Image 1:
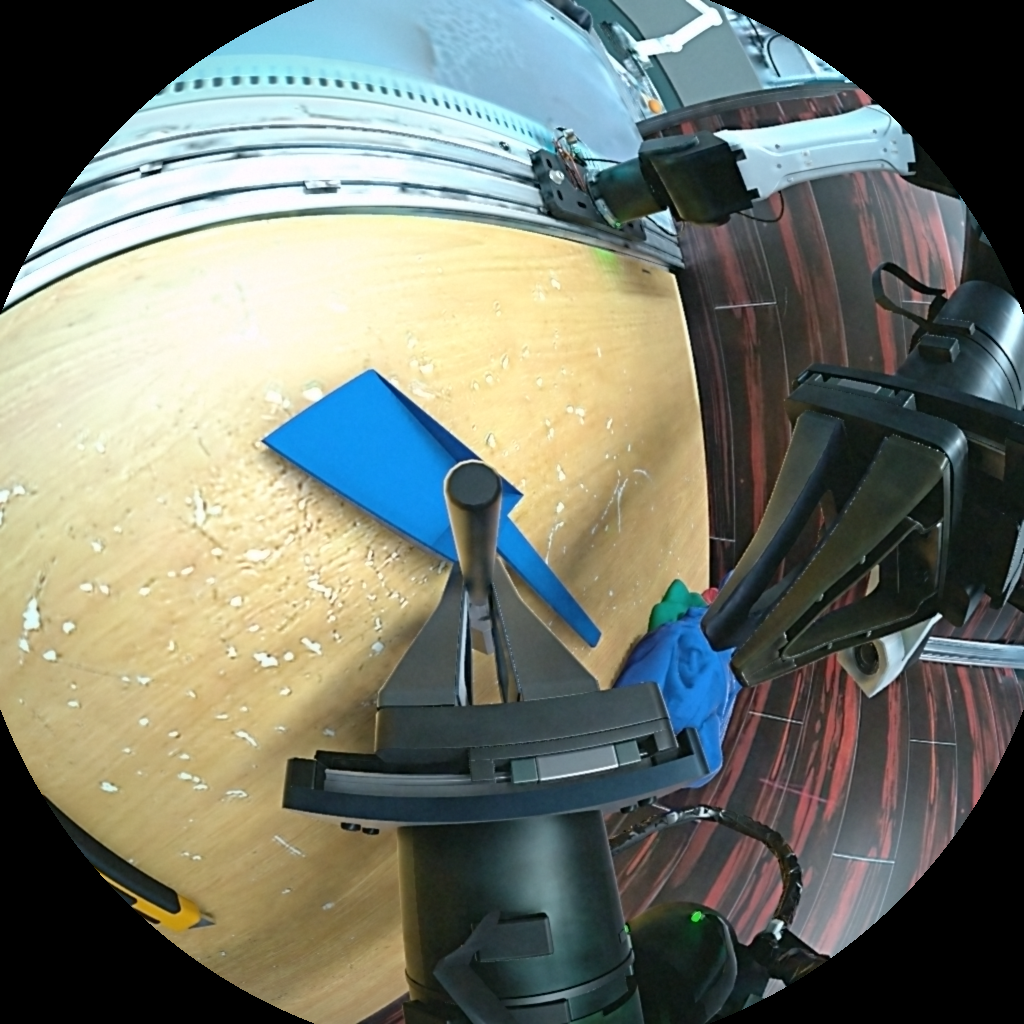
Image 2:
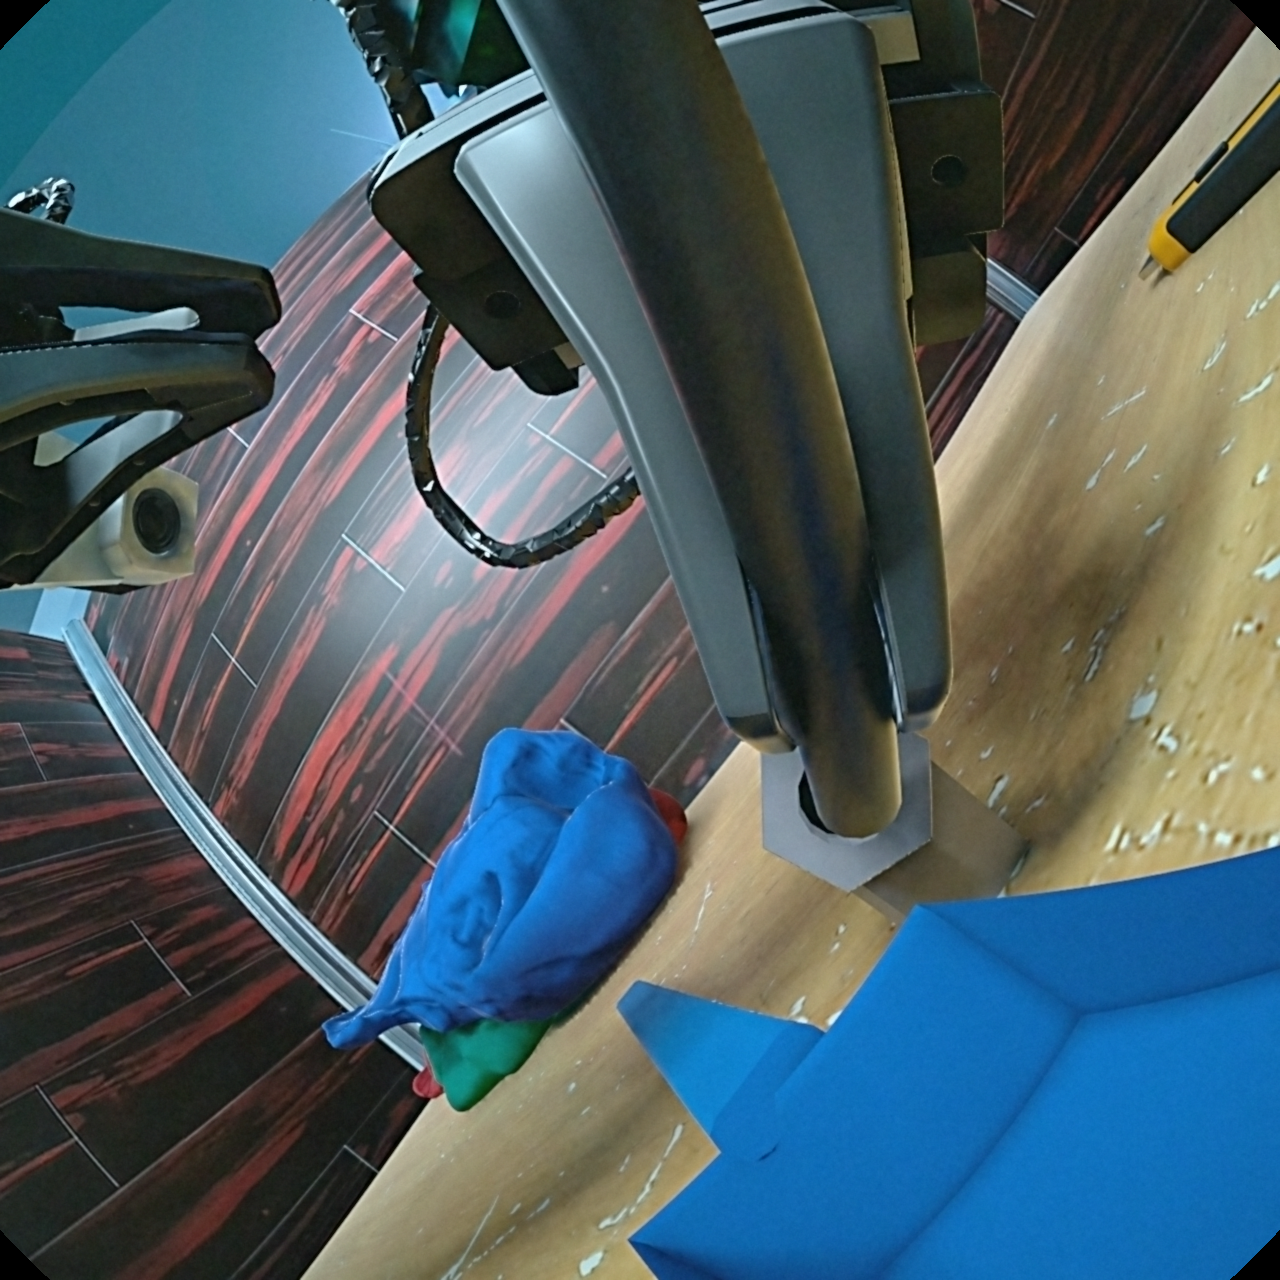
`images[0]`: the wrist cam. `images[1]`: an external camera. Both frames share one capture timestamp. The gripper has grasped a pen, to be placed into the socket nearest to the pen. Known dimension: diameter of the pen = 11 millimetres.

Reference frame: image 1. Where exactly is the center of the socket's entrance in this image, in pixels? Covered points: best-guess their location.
(484, 609)
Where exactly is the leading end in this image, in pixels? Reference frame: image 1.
(479, 595)
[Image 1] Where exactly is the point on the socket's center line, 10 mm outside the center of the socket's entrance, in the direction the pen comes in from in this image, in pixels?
(481, 595)
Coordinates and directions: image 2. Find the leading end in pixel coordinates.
(859, 805)
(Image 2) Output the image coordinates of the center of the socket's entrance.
(847, 795)
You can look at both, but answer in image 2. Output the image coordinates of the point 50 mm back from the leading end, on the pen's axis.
(772, 436)
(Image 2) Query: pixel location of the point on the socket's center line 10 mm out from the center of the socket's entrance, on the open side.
(852, 800)
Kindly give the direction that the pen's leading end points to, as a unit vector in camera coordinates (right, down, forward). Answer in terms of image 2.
[0.37, 0.71, 0.60]
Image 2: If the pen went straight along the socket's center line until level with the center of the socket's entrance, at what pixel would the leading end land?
(854, 800)
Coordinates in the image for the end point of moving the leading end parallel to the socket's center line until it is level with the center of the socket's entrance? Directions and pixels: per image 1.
(482, 608)
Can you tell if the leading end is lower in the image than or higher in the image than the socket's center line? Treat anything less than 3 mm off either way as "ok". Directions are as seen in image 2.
ok
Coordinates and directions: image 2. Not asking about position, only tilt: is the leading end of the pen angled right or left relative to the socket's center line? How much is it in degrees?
right, 9°
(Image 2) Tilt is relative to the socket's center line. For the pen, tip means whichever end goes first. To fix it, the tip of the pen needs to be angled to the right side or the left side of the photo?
It needs to be angled to the left side.
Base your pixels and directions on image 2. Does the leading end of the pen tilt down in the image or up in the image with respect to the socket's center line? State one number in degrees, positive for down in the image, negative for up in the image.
+36
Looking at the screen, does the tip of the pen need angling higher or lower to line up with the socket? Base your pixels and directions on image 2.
Higher
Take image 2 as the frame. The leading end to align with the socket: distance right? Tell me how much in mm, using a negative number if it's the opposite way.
-1.0
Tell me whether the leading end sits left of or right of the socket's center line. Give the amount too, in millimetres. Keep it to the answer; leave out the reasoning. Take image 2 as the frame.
right, 1.0 mm
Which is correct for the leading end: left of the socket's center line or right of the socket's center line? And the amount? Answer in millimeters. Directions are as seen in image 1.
left, 0.8 mm
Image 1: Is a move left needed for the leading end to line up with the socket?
no
